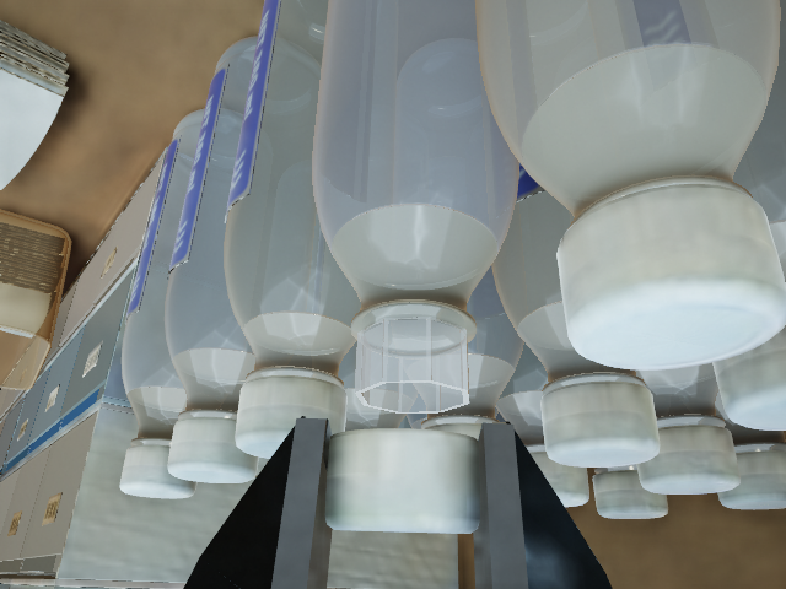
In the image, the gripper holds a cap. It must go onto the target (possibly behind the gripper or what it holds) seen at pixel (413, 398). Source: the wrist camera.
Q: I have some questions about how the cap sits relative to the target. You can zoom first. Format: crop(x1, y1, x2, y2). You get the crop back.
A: crop(260, 300, 520, 560)
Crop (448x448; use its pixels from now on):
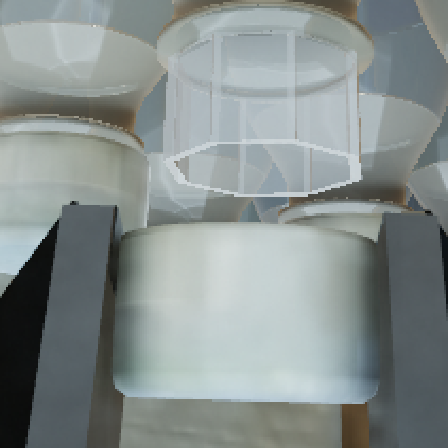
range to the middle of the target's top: 13.6 cm

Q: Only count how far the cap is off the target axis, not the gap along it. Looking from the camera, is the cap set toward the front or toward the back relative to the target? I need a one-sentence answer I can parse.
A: It is set toward the front.

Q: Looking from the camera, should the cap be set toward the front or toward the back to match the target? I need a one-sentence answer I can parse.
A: It should be set toward the back.
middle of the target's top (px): x=264, y=170
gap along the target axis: 1.0 cm
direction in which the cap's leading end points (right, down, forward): [0.03, -0.93, 0.37]
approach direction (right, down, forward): [0.02, -0.89, 0.45]

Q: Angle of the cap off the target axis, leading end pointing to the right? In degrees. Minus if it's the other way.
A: 0.1
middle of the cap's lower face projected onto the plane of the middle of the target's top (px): x=249, y=164
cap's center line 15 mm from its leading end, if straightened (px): x=245, y=370
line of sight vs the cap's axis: 81.9°
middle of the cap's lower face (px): x=247, y=243

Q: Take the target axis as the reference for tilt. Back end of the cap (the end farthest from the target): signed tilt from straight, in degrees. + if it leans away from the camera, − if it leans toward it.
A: 4.6°
